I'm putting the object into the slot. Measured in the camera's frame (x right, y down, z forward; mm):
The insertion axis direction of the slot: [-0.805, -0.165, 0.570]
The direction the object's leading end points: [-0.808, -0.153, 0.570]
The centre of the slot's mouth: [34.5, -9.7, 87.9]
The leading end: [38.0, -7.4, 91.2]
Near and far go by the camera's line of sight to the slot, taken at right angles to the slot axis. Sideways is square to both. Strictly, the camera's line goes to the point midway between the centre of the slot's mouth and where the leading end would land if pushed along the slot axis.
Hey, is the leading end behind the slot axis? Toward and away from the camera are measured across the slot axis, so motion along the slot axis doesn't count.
Yes

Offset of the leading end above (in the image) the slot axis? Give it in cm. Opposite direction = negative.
-0.2

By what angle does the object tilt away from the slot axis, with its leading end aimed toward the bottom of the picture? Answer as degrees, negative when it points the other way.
1
